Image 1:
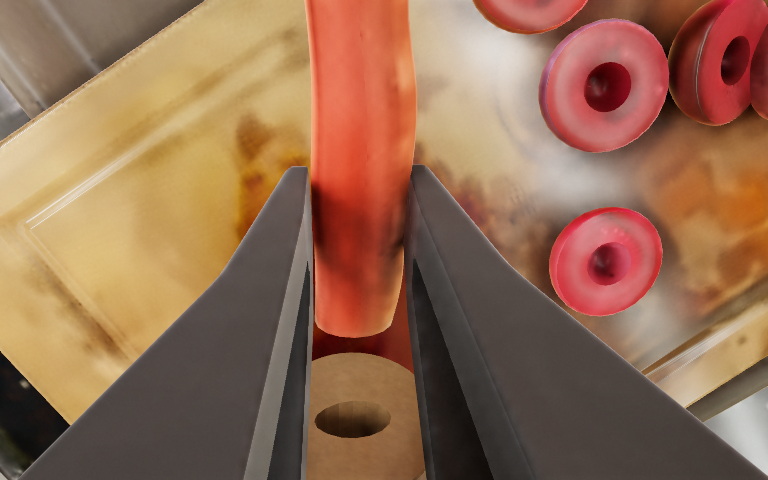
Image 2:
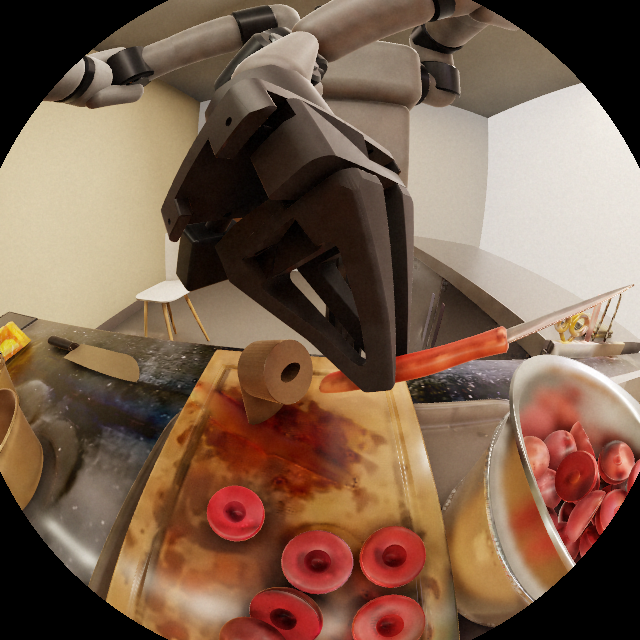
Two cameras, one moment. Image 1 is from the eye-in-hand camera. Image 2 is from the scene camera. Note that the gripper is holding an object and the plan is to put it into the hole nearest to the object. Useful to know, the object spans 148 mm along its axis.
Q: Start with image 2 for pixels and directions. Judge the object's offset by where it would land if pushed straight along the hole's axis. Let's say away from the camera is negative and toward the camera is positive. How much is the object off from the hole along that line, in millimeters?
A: -2.6 mm

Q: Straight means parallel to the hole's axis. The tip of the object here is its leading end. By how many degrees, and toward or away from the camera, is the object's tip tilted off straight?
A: 7 degrees, away from the camera.

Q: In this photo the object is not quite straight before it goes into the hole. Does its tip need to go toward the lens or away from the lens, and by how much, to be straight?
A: Toward the lens, 7°

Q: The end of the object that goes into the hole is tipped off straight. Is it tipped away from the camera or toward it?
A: away

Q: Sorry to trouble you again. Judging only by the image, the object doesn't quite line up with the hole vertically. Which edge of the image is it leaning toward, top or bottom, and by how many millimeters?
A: Bottom, 4.4 mm

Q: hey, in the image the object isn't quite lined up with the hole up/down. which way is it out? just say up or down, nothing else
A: down

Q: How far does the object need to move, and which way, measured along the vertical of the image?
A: 4.4 mm toward the top

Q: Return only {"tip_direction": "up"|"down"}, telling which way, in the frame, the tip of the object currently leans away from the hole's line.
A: {"tip_direction": "down"}
